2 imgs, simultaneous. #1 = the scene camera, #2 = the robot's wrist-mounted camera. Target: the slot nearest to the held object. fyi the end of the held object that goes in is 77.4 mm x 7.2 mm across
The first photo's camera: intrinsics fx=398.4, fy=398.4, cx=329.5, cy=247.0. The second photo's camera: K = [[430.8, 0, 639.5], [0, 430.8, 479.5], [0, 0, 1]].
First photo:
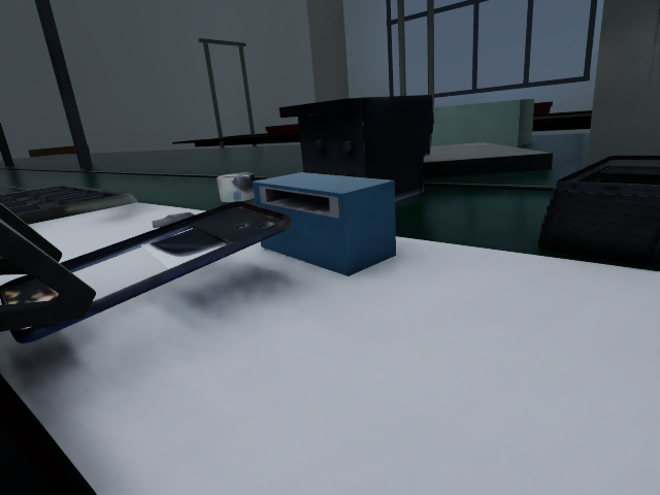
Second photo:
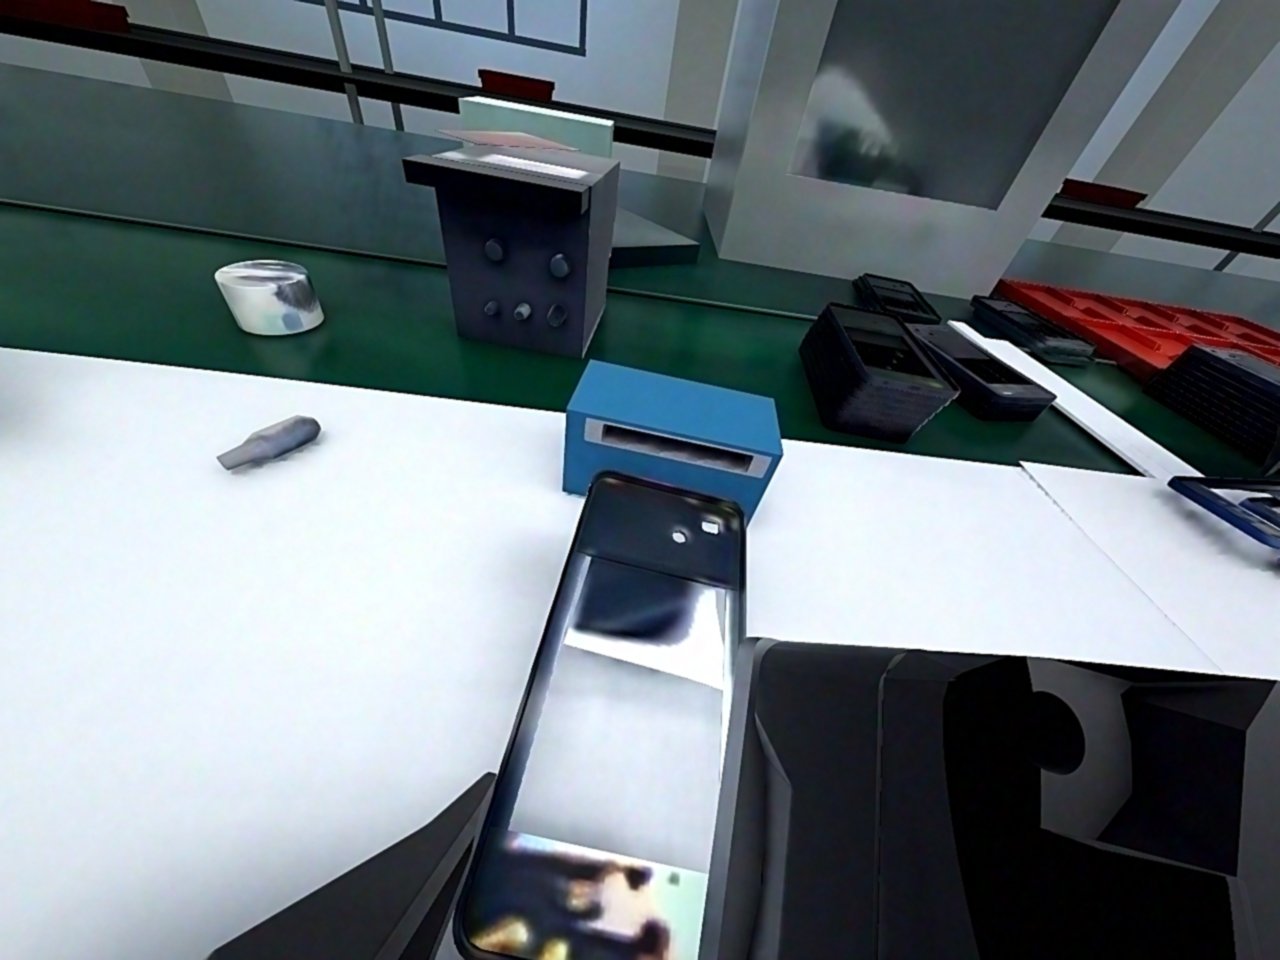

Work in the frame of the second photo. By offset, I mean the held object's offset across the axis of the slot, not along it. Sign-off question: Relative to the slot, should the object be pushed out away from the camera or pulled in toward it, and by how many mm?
In toward the camera, 3.0 mm
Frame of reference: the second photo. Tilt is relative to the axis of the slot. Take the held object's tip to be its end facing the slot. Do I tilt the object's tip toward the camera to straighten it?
No.
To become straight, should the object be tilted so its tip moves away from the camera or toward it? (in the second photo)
It should be tilted so its tip moves away from the camera.
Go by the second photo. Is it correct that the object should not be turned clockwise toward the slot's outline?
Yes
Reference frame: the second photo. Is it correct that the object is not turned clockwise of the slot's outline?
No
